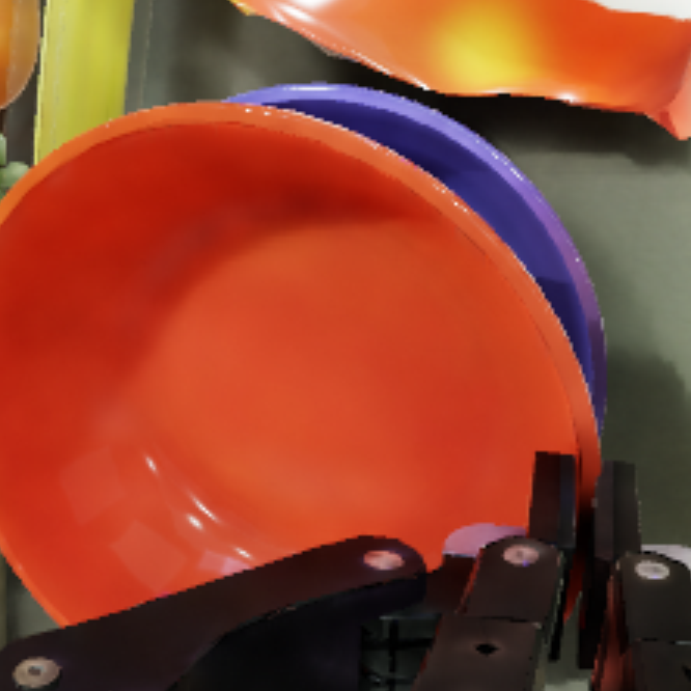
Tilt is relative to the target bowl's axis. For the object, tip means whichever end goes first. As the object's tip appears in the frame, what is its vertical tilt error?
Tip tilted up
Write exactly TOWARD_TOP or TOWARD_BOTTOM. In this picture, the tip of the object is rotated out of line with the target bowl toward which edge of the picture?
TOWARD_TOP
